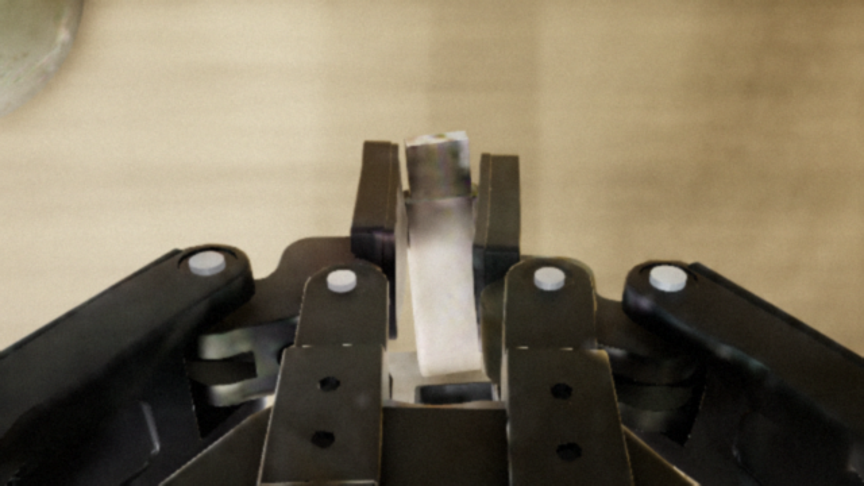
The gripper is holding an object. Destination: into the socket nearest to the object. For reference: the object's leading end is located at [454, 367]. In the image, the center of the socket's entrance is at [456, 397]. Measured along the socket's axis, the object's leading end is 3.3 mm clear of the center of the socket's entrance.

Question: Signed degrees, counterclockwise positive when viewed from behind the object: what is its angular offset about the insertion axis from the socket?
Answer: +9

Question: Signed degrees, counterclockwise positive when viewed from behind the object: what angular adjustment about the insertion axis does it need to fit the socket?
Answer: -9

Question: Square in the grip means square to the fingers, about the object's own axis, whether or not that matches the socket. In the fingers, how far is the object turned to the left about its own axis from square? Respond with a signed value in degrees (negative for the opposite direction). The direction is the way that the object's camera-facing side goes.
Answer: -9

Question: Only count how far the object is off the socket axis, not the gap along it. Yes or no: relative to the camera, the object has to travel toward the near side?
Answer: Yes

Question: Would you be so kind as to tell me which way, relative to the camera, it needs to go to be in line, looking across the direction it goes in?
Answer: Toward the camera

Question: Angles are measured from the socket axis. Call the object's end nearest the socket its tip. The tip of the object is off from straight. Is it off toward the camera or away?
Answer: toward

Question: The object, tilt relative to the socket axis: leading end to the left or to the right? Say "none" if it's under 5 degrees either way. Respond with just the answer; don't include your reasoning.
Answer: none

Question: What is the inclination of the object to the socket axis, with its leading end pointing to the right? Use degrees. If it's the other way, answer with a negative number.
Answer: -1

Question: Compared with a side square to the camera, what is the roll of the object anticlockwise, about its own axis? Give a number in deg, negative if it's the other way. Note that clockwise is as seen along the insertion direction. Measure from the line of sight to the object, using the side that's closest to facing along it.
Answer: 7

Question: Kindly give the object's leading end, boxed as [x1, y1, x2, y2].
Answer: [419, 353, 490, 379]

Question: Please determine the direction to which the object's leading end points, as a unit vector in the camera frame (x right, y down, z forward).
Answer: [0.07, 0.87, 0.49]

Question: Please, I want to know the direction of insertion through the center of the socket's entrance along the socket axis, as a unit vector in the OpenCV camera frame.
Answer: [0.09, 0.85, 0.51]

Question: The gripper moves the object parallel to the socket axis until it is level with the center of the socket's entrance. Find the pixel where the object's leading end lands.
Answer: [455, 378]

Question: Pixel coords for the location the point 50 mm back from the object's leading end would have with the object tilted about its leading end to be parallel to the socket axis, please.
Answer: [432, 158]
